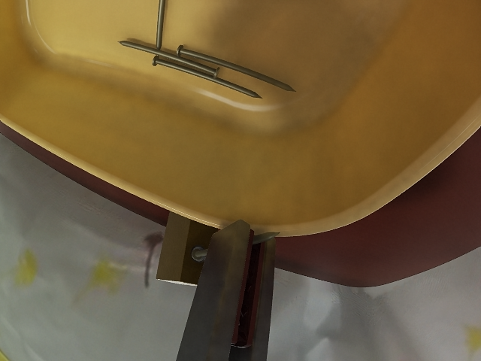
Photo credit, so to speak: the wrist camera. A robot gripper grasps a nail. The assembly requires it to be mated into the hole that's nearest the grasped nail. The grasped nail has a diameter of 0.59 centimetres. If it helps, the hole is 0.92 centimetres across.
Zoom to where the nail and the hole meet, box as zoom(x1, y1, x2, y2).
zoom(130, 220, 230, 320)
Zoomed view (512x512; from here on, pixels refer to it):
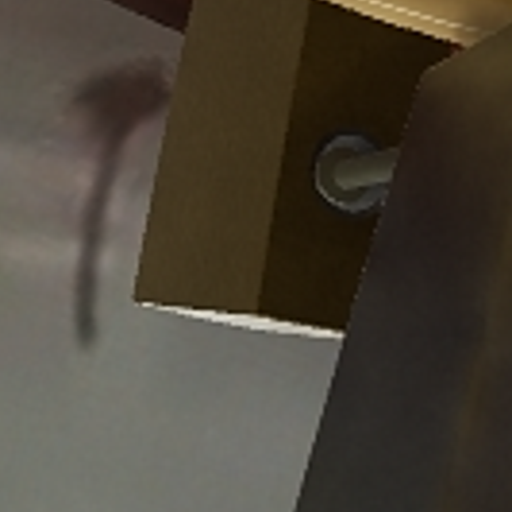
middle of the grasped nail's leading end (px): (340,175)
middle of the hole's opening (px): (351,173)
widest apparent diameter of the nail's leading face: 58 px
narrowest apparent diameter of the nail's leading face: 50 px
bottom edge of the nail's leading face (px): (346,203)
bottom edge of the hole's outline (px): (359,211)
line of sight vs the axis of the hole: 27.1°
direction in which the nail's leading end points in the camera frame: [-0.60, 0.38, 0.71]
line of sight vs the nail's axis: 26.5°
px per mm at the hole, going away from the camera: 7.3
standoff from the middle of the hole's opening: 16.2 mm
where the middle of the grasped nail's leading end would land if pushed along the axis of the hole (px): (279,186)
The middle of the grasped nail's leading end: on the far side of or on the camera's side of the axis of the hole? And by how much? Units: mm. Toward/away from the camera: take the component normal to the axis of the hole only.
camera's side, 9.7 mm
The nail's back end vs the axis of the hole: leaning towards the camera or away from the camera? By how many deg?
towards, 0.1°
